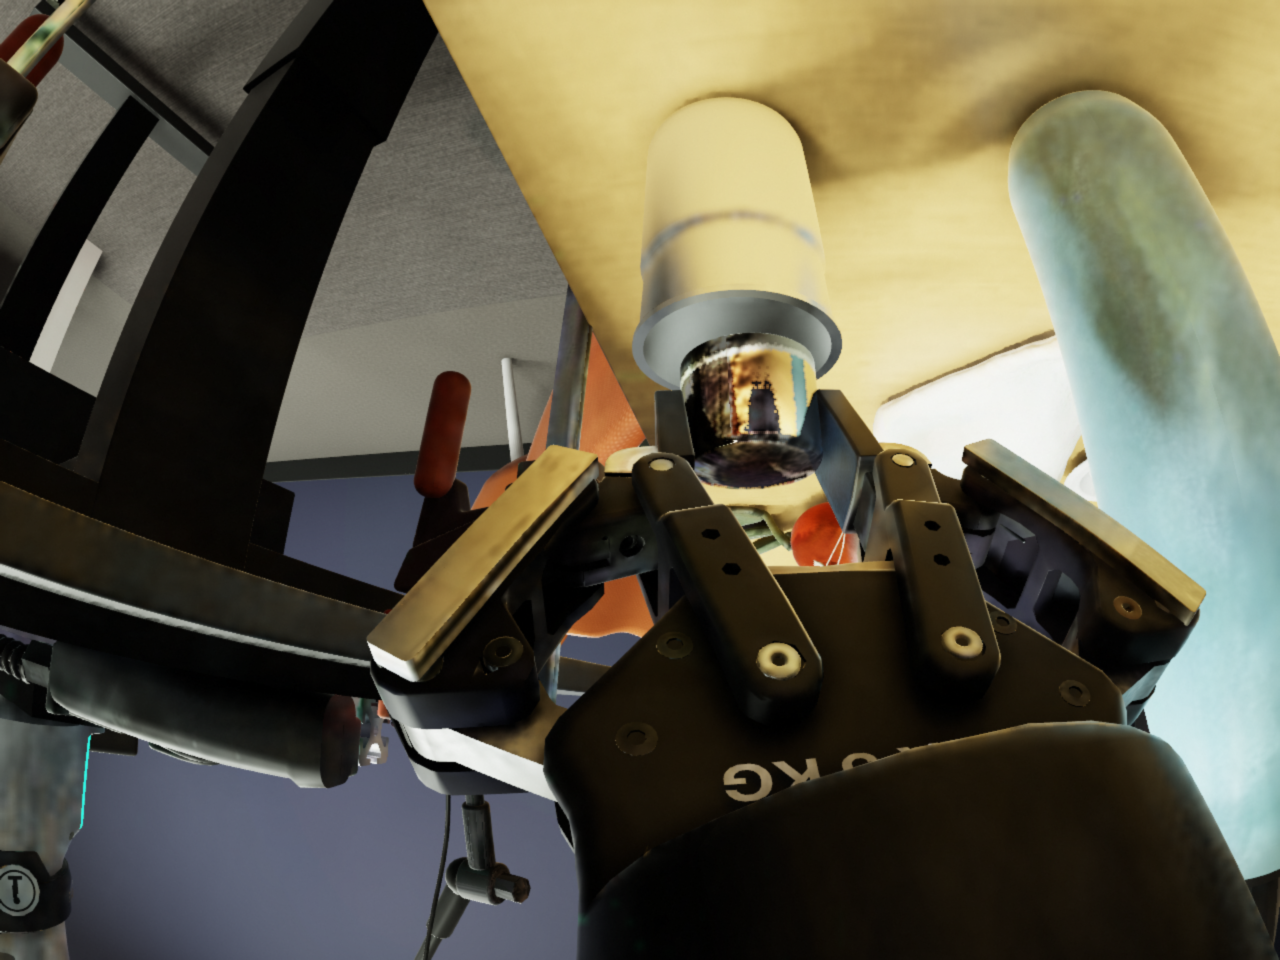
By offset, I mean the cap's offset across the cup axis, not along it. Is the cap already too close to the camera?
No
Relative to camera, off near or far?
Far
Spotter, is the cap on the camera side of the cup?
No
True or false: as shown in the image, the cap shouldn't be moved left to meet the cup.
False
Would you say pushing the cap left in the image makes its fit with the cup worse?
No
